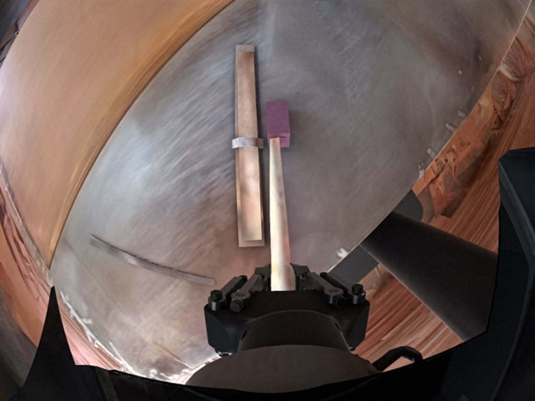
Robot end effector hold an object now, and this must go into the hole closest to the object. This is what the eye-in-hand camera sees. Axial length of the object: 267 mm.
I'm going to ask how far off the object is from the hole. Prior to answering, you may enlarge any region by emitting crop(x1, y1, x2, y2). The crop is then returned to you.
crop(230, 90, 330, 190)
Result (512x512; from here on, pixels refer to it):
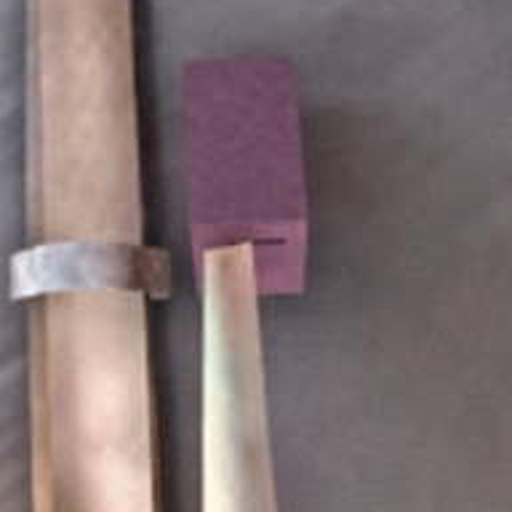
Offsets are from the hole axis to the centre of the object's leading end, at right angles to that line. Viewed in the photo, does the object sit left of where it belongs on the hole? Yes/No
Yes
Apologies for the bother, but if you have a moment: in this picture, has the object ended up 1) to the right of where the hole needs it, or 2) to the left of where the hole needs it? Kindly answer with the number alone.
2
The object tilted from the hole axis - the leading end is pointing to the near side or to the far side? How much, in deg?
9 degrees to the far side
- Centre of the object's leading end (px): (227, 246)
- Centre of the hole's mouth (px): (256, 242)
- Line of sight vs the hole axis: 61 degrees
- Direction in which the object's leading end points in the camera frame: [-0.02, -0.92, 0.39]
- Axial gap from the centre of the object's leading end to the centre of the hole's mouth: 1.1 mm
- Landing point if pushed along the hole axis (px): (227, 243)
